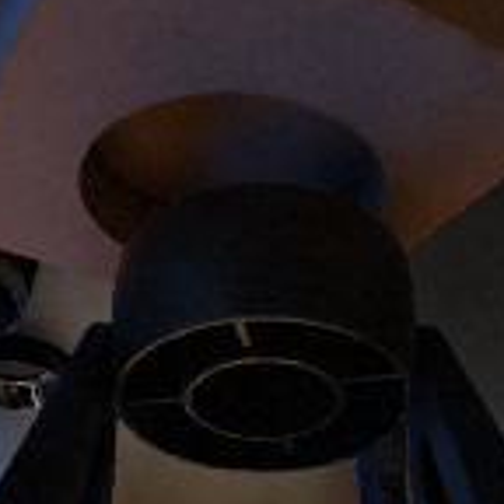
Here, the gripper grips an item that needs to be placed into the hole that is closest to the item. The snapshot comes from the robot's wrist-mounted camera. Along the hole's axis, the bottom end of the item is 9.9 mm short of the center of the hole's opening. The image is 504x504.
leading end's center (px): [262, 279]
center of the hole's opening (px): [232, 196]
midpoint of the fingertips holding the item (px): [262, 345]
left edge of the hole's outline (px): [79, 193]
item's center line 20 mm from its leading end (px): [263, 386]
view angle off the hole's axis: 54°
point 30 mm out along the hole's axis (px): [226, 368]
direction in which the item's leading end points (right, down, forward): [0.01, -0.74, 0.68]
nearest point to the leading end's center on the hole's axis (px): [230, 248]
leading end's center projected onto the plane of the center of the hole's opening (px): [263, 228]
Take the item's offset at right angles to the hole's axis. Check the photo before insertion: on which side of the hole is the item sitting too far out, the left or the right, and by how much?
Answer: The right, 5.2 mm
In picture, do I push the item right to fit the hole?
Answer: No
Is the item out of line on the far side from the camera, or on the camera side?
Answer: On the far side from the camera, 9.0 mm.
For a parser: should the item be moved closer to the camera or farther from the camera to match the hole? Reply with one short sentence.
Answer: It should be moved closer to the camera.
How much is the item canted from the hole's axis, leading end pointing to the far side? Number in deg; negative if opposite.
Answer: 7
